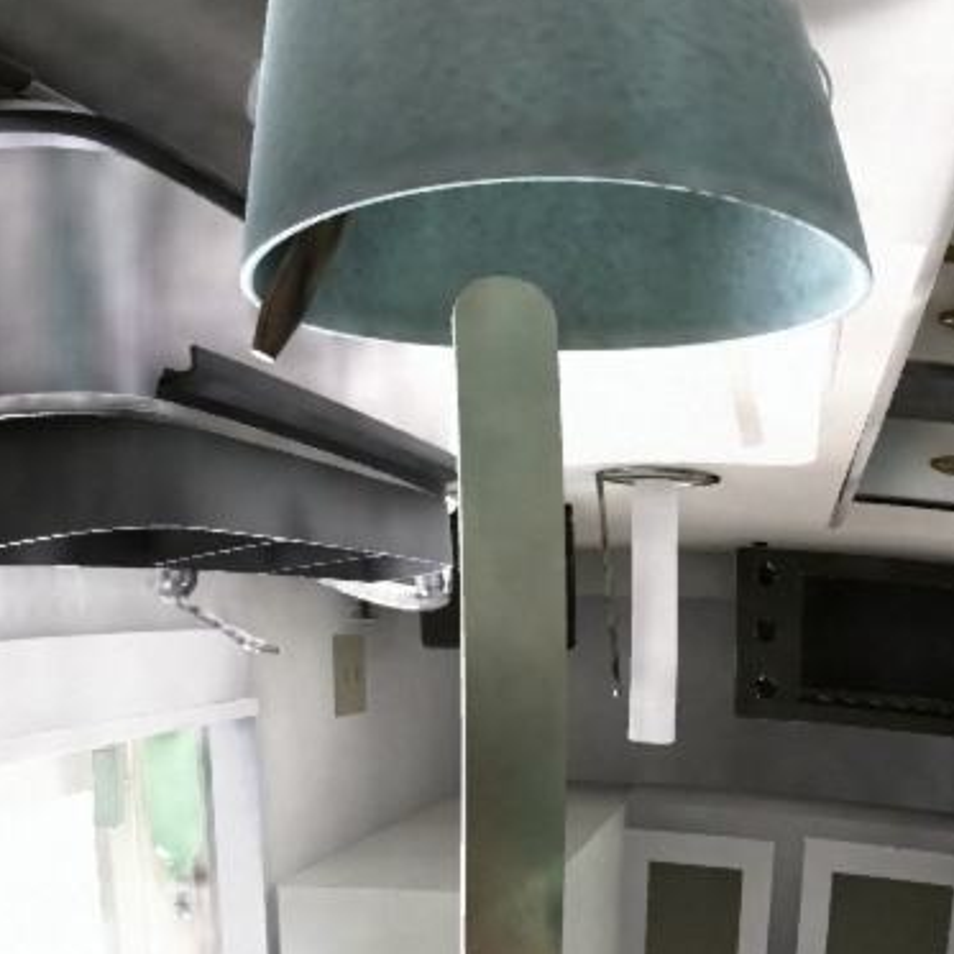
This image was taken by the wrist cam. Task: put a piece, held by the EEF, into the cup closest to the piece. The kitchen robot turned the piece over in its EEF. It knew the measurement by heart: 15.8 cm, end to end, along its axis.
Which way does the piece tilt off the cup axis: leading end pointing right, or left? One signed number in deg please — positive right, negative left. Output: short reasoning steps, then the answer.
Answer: Leading end at [502, 279]
50 mm back along its center line: [514, 621]
If it were straight, that would be at [517, 623]
The difference has a component of 2.5 px left
At about 7.39 px/mm, that's 2.5 / 7.39 = 0.3 mm
Its back end leans asin(0.3 / 50) = 0° that way
Answer: 0

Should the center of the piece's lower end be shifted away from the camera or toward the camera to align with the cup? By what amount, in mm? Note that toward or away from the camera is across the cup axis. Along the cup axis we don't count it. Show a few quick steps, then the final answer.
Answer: Leading end at [502, 279], cup at [557, 284]
Gap along the axis ≈ 2.0 mm
Pushed straight in, it lands at [501, 266]
Its miss has a component of 18.1 px toward the camera
Scale that way ≈ 1.99 px/mm
Offset = 18.1 / 1.99 = 9.1 mm
Answer: Away, 9.1 mm

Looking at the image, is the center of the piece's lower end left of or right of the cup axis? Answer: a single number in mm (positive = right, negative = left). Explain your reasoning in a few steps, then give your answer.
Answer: Leading end at [502, 279], cup at [557, 284]
Gap along the axis ≈ 2.0 mm
Pushed straight in, it lands at [501, 266]
Its miss has a component of 54.9 px left
Scale that way ≈ 7.21 px/mm
Offset = 54.9 / 7.21 = 7.6 mm
Answer: -7.6

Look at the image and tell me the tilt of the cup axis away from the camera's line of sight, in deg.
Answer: 73°

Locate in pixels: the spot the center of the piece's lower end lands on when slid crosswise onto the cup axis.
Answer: [558, 296]

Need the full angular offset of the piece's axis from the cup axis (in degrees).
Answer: 4°
